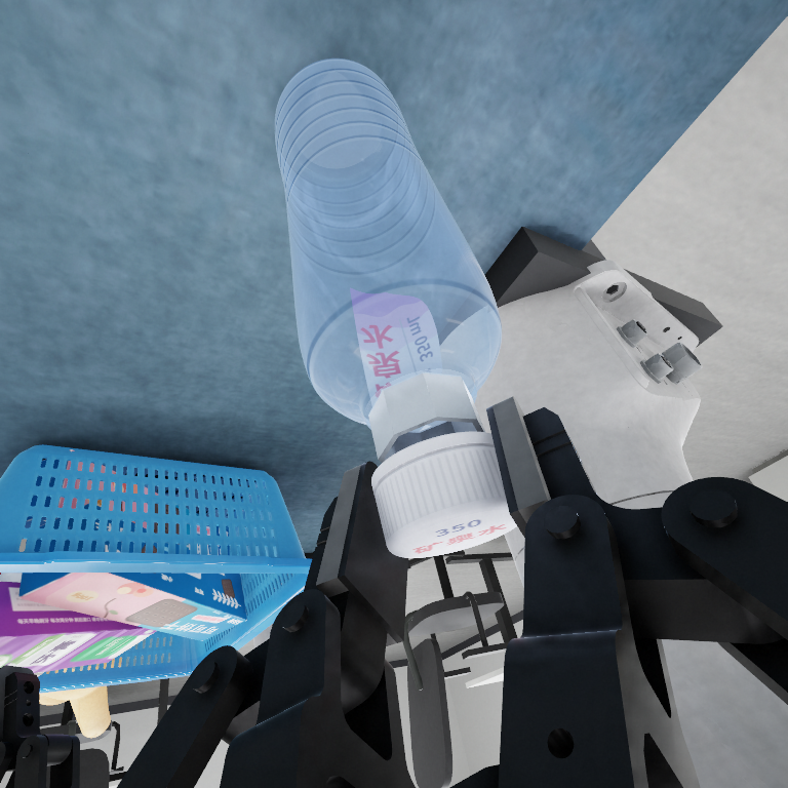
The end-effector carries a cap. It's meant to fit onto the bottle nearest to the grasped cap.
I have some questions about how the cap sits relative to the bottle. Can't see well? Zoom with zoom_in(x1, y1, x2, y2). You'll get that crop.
zoom_in(320, 320, 560, 560)
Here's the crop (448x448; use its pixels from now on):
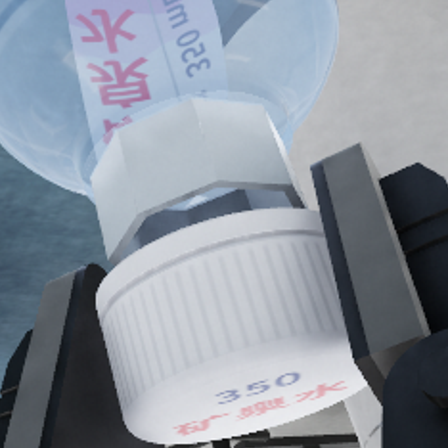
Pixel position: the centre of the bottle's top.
[212, 240]
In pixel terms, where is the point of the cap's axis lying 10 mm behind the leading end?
[244, 345]
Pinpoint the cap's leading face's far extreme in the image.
[233, 313]
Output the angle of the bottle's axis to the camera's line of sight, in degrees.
61
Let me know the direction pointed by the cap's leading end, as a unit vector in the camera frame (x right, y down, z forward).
[-0.23, -0.82, 0.52]
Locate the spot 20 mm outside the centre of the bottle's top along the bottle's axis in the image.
[255, 383]
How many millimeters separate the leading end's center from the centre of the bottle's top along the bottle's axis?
4.9 mm
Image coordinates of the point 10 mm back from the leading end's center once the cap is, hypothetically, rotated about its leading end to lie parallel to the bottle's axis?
[242, 343]
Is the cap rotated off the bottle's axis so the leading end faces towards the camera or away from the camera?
towards
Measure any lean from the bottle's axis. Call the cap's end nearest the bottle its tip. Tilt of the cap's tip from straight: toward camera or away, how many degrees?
Toward, 5°
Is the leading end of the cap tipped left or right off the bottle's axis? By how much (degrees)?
0°
